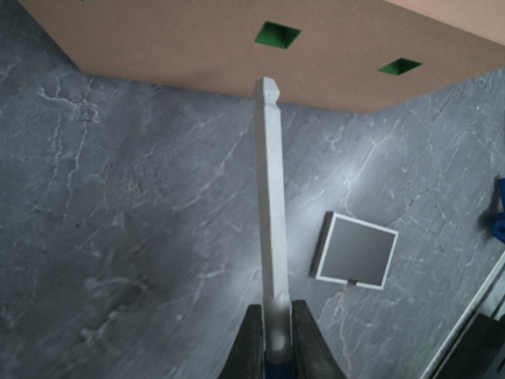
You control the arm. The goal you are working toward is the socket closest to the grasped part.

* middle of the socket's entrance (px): (277, 36)
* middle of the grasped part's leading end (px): (265, 79)
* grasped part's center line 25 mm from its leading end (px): (268, 153)
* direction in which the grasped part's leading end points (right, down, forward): [-0.05, -0.99, -0.10]
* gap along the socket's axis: 11.5 mm
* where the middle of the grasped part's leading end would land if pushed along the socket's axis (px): (265, 44)
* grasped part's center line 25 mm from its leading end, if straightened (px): (264, 153)
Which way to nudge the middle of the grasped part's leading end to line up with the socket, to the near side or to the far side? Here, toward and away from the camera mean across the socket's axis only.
near side
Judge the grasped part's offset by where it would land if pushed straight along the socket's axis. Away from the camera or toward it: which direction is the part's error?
Away from the camera.
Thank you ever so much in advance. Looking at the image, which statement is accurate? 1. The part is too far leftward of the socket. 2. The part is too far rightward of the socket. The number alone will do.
1
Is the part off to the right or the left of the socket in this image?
The left
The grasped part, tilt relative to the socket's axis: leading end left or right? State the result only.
left
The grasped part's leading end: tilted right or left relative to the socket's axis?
left
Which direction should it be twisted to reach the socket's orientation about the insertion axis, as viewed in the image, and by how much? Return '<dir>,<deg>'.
counterclockwise,18
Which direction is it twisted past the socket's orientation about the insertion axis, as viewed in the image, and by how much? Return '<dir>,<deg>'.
clockwise,18
